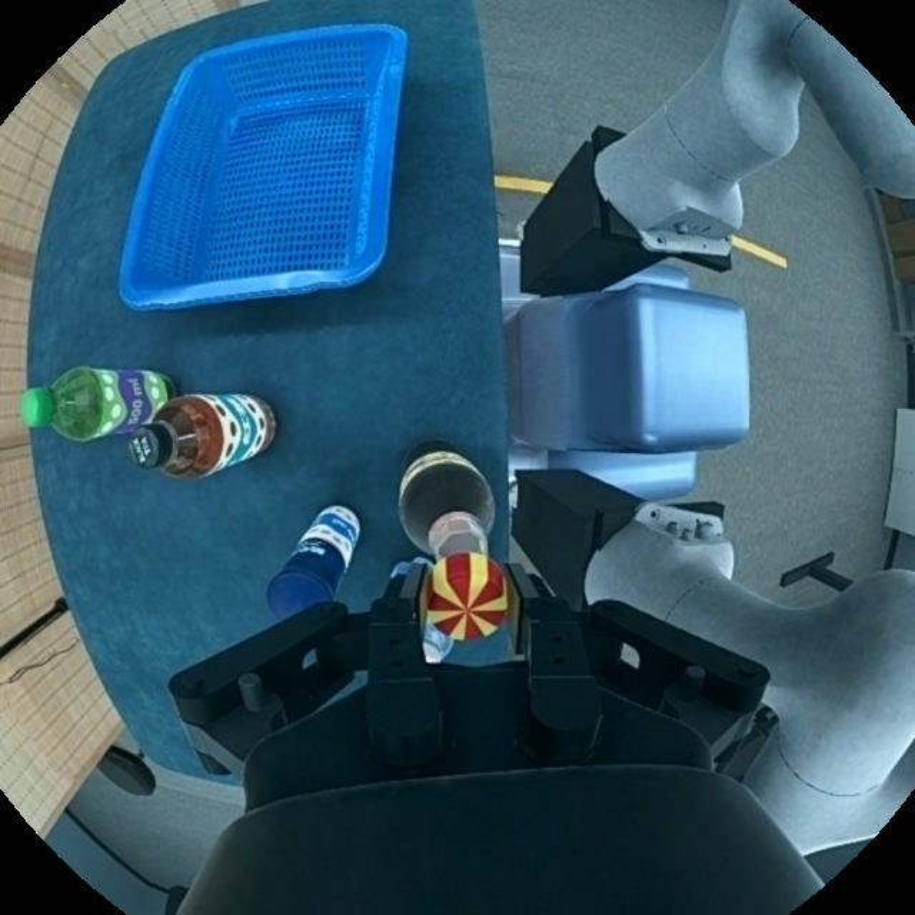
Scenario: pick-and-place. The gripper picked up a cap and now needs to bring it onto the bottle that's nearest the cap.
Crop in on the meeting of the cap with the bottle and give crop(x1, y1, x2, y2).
crop(400, 480, 550, 630)
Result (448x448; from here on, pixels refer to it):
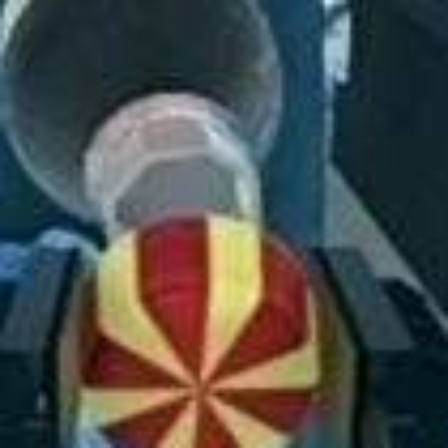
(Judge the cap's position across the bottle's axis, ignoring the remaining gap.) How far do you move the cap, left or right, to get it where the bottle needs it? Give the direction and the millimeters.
3 mm right
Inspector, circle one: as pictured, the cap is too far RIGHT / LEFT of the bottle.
Left
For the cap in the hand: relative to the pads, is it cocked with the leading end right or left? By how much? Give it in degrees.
0°
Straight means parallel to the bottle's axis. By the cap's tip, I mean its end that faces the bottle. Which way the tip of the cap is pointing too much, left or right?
It points too much to the right.
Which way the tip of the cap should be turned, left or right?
It should be turned to the left.
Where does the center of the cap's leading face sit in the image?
(195, 317)
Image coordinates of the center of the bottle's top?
(185, 220)
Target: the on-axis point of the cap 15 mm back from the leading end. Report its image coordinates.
(199, 376)
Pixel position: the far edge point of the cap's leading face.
(225, 408)
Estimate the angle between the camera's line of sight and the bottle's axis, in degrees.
24°
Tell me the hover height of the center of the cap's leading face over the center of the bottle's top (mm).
29 mm
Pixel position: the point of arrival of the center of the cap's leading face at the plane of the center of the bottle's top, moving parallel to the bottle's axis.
(170, 234)
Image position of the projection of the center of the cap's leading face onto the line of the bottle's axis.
(212, 302)
